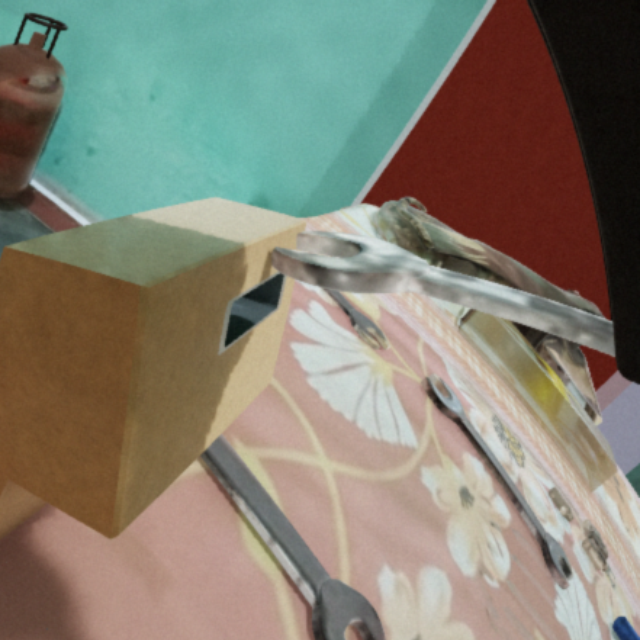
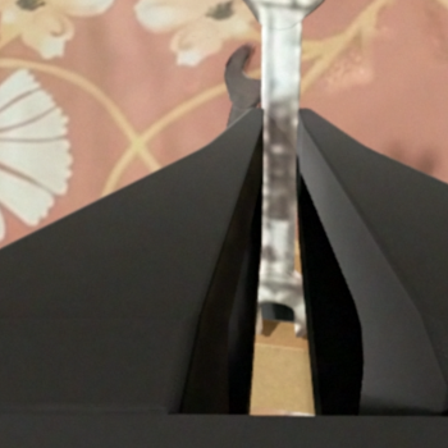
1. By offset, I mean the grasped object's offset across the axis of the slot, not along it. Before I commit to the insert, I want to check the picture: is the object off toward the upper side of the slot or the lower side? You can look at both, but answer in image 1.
It's off toward the upper side in the picture.
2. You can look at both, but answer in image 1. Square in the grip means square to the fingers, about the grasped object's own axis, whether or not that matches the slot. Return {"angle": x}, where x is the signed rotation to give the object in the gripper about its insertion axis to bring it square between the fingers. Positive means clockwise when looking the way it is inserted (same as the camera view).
{"angle": -6.1}
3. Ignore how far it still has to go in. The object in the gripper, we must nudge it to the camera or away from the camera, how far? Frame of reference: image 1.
Away from the camera, 6.2 mm.
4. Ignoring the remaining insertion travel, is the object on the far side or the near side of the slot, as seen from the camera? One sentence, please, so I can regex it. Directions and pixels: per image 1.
It is on the near side.
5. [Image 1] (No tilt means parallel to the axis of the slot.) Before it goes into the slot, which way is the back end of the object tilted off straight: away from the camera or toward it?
The back end is tilted 9.1° toward the camera.
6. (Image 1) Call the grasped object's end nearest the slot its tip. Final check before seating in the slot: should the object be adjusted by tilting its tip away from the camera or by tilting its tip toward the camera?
It should be adjusted by tilting its tip 9.1° toward the camera.
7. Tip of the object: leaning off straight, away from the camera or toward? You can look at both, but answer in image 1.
Away
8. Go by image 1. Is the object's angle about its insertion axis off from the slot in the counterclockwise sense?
Yes.
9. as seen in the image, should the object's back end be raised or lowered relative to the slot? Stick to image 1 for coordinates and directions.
it should be lowered.
